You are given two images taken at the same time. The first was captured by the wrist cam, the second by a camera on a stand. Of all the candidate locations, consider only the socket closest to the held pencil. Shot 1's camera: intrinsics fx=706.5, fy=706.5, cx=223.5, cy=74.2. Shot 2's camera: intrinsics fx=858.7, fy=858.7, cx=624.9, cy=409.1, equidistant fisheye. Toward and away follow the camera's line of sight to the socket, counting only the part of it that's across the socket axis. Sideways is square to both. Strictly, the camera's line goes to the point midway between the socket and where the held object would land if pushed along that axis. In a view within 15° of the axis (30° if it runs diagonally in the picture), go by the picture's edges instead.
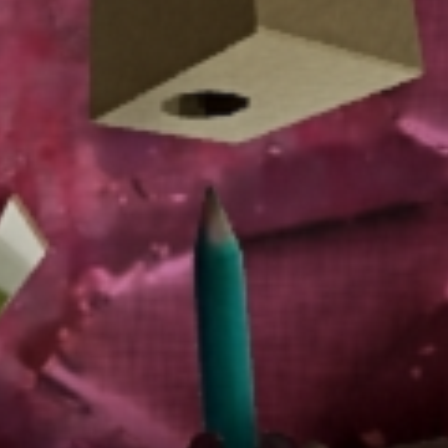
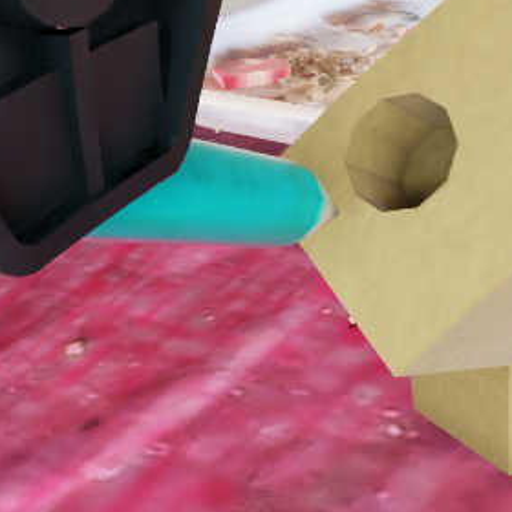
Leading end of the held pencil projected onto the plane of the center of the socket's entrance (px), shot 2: (382, 225)
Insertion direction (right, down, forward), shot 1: [-0.05, -0.94, 0.34]
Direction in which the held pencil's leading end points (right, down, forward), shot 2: [0.17, -0.14, 0.98]
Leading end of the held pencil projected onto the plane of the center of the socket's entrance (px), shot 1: (207, 121)
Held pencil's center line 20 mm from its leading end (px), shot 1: (220, 339)
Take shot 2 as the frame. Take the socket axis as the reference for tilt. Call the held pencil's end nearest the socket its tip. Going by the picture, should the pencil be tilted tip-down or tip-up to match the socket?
tip-down
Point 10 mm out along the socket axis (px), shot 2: (352, 129)
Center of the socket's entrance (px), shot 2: (399, 151)
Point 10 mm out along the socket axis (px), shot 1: (208, 179)
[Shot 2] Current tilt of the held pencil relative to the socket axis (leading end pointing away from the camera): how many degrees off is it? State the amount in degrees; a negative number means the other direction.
2
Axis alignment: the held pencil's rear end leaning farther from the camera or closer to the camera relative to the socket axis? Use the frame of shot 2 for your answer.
Closer
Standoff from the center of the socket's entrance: 9.6 mm
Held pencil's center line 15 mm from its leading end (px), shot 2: (238, 199)
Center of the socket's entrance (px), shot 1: (204, 105)
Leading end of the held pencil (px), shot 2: (335, 213)
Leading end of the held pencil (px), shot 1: (210, 187)
